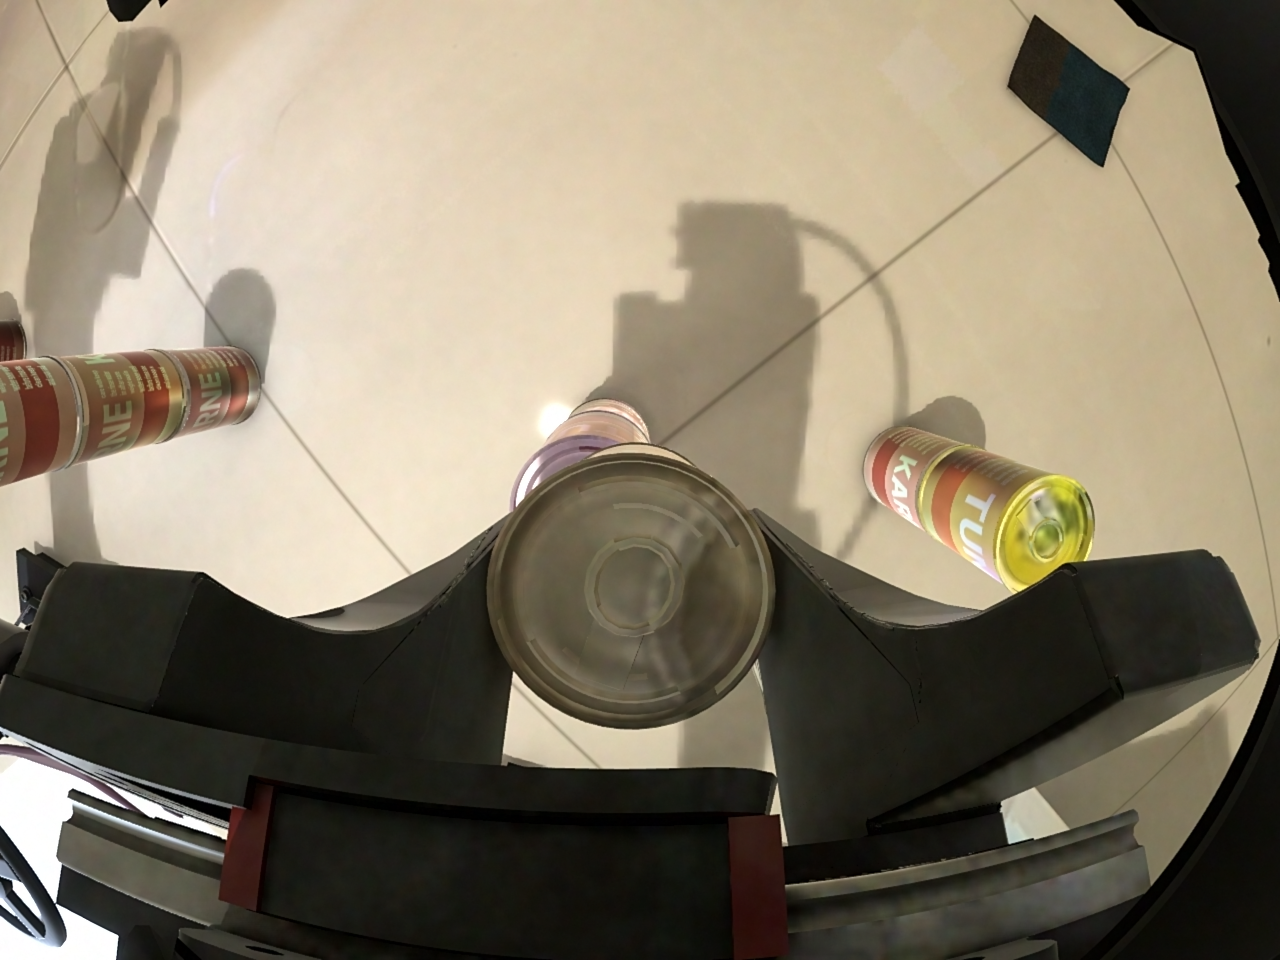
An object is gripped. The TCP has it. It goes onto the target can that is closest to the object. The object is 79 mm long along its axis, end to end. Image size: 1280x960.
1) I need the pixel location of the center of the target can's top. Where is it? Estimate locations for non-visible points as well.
[586, 512]
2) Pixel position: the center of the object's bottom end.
[635, 530]
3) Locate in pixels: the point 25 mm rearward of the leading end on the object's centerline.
[634, 546]
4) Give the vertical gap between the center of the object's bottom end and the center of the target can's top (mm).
23.8
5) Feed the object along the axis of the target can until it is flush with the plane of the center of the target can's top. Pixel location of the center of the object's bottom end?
[634, 510]
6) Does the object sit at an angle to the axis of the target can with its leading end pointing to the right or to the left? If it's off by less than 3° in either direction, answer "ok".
ok
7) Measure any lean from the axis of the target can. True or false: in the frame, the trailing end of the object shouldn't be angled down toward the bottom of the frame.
False
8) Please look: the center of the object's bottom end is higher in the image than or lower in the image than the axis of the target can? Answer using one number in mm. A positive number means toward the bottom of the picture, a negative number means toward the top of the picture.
-0.8
